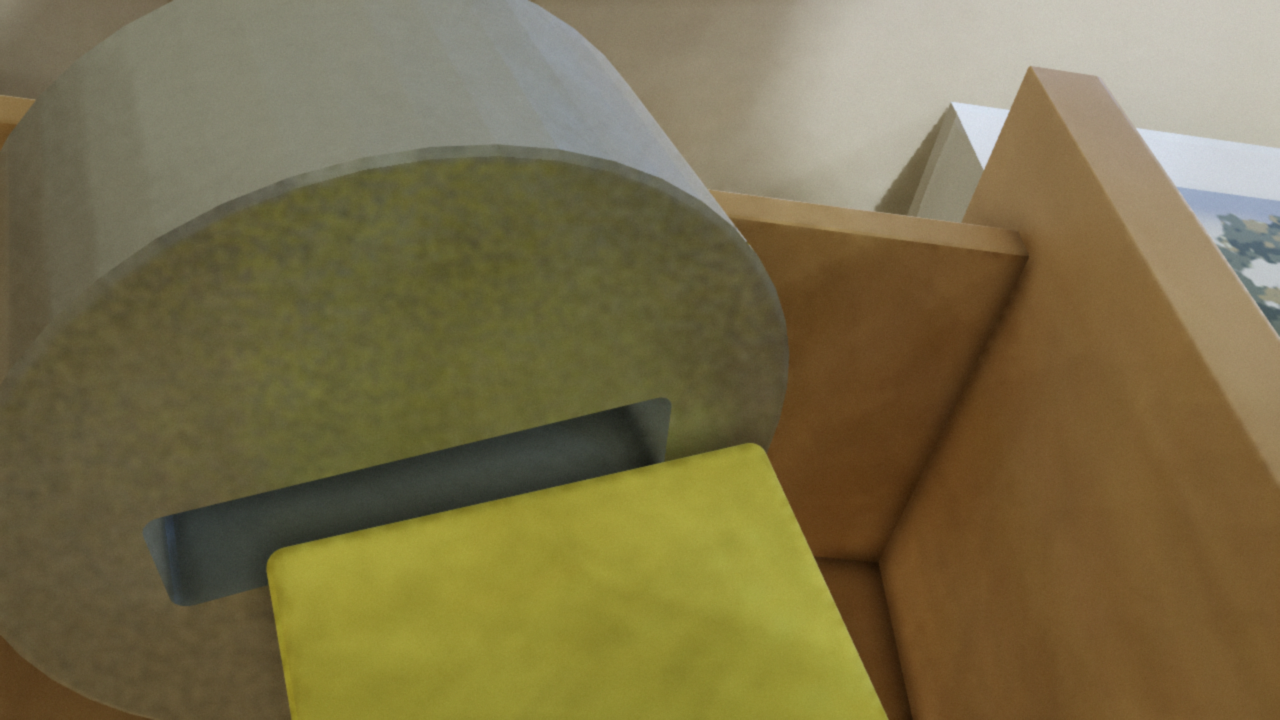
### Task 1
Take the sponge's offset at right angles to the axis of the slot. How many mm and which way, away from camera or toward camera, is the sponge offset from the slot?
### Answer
7 mm away from the camera.
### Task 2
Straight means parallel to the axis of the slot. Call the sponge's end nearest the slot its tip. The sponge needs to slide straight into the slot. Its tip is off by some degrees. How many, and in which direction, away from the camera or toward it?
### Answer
12 degrees, toward the camera.
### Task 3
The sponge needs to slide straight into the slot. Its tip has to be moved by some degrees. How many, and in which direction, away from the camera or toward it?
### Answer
12 degrees, away from the camera.
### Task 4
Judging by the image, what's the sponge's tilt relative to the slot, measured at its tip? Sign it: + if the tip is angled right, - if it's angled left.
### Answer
4°
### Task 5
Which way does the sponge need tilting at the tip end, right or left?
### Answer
Left
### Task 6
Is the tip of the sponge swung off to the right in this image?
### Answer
Yes.
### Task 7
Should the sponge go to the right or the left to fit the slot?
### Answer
It should go to the left.
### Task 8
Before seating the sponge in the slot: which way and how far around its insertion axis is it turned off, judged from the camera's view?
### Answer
clockwise 2°
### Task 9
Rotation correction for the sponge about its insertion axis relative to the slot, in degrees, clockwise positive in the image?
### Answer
-2
